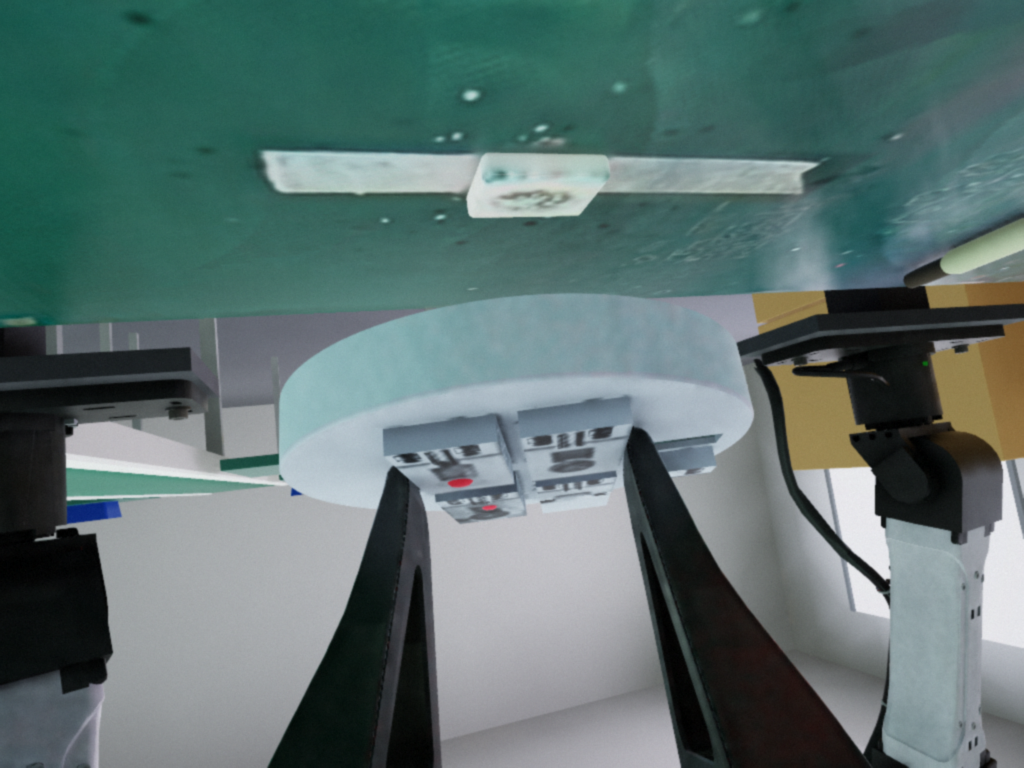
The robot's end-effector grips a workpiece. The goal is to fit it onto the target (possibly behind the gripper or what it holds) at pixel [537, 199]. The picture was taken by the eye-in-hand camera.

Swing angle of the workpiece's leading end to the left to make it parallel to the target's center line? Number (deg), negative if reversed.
0
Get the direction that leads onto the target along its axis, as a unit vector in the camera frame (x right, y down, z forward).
[-0.12, -0.98, 0.13]
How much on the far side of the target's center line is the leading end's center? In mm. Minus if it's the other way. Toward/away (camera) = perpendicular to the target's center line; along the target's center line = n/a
+8
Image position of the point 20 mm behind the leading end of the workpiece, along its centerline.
[526, 485]
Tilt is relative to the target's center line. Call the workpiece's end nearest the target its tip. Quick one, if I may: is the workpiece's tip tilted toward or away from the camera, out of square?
Away
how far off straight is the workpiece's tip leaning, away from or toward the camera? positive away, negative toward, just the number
+14°
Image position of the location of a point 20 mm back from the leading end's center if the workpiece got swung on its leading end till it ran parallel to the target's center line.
[527, 487]
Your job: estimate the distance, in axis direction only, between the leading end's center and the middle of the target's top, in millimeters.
48 mm
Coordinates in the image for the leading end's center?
[516, 404]
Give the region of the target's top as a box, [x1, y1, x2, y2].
[465, 176, 615, 219]
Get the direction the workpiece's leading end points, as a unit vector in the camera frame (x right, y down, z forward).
[-0.11, -0.93, 0.36]
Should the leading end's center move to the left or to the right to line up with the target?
Right
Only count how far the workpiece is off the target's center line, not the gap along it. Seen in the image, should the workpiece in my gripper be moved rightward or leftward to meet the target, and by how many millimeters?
Rightward, 11 mm
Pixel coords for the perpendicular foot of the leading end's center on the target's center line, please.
[563, 395]
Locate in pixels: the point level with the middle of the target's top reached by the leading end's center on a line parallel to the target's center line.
[493, 219]
